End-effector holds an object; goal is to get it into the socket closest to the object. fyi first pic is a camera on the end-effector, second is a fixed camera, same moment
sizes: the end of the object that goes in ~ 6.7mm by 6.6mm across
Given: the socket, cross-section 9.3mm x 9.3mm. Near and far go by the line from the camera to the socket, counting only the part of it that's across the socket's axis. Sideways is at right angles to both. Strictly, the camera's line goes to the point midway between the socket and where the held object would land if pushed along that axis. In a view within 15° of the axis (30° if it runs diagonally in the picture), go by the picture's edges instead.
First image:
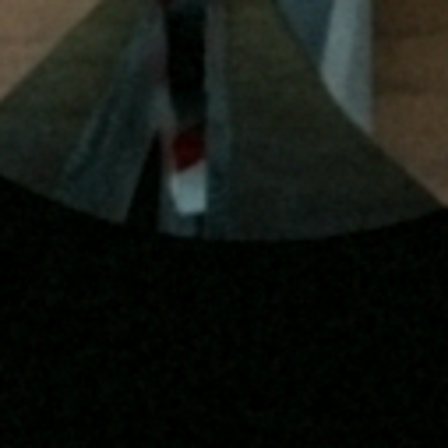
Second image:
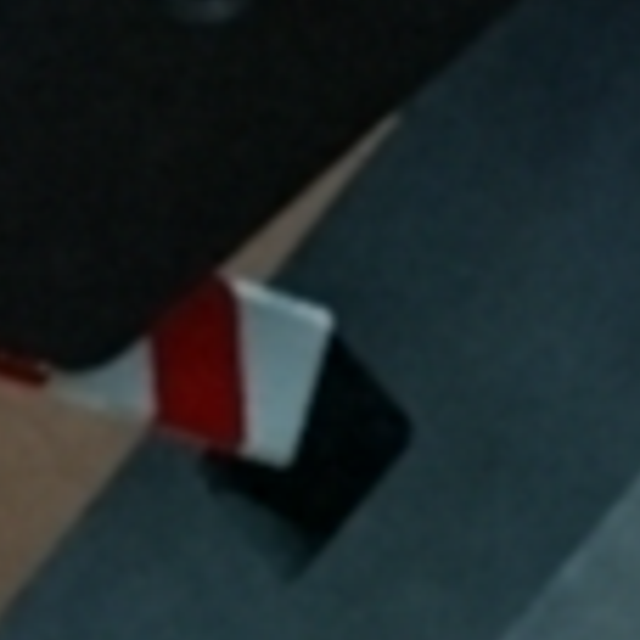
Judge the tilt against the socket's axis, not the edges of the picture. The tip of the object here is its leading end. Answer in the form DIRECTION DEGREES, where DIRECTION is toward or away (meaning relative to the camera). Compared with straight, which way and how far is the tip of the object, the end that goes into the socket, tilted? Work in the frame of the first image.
toward 7
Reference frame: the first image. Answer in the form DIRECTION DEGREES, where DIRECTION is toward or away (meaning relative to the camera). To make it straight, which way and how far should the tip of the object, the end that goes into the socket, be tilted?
away 7
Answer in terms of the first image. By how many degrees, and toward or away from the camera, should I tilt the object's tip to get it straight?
7 degrees, away from the camera.
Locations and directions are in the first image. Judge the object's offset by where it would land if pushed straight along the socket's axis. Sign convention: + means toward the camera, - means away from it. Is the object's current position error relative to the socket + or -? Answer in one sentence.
The error is +.
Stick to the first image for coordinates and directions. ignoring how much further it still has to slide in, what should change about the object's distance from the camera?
make it farther
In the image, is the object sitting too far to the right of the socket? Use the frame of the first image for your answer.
No
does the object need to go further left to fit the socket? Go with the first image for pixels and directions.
no
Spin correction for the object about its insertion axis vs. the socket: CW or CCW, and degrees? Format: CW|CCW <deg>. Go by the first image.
CW 25
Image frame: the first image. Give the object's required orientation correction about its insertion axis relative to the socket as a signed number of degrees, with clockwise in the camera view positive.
25°
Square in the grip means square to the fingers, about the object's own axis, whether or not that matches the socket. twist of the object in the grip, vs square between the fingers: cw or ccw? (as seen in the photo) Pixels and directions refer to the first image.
ccw
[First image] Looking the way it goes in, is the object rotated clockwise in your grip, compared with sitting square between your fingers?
No
